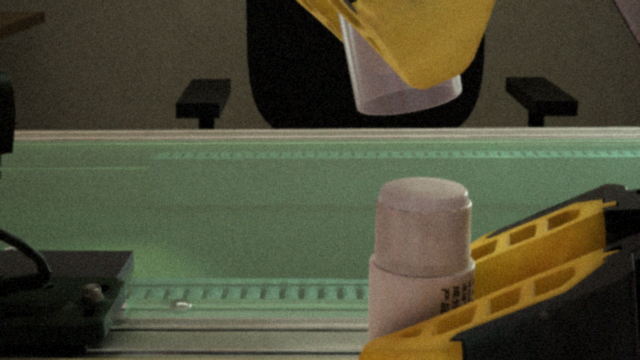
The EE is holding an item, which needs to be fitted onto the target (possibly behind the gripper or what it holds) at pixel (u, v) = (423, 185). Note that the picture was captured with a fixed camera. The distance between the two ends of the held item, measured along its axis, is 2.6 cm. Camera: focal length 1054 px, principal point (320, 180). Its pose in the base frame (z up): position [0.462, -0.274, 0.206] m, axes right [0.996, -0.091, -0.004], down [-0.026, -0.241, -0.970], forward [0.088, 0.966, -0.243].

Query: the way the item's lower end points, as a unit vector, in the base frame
[0.19, 0.03, -0.98]
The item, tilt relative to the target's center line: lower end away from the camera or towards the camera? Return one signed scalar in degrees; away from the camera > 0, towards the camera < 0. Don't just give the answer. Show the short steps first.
Lower end at (409, 100)
10 mm back along its center line: (402, 59)
If it were straight, that would be at (409, 58)
The difference has a component of 0.4 px towards the camera
At about 0.56 px/mm, that's 0.4 / 0.56 = 0.7 mm
Its top leans asin(0.7 / 10) = 4° that way, so its lower end points away from the camera
Answer: +4
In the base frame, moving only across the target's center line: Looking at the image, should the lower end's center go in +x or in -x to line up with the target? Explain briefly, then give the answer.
Move right ≈ 3.8 mm, along [0.98, -0.18, 0.00]
Move away from the camera ≈ -8.6 mm, along [0.18, 0.98, 0.00]
x: 3.8 × 0.98 + -8.6 × 0.18 = 2.2 mm
Answer: +x
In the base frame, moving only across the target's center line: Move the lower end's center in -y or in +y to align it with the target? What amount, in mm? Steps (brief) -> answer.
Move right ≈ 3.8 mm, along [0.98, -0.18, 0.00]
Move away from the camera ≈ -8.6 mm, along [0.18, 0.98, 0.00]
y: 3.8 × -0.18 + -8.6 × 0.98 = -9.1 mm
Answer: -y, 9.1 mm
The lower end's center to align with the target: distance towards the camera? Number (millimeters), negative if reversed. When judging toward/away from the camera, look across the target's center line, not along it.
+8.6
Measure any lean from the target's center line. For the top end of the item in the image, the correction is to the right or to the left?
right
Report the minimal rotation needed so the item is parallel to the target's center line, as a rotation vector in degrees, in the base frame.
[-2, 11, 0]
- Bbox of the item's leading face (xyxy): [356, 85, 462, 115]
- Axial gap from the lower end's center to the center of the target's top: 18.6 mm
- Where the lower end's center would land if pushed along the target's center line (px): (408, 176)
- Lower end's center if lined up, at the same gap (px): (425, 106)
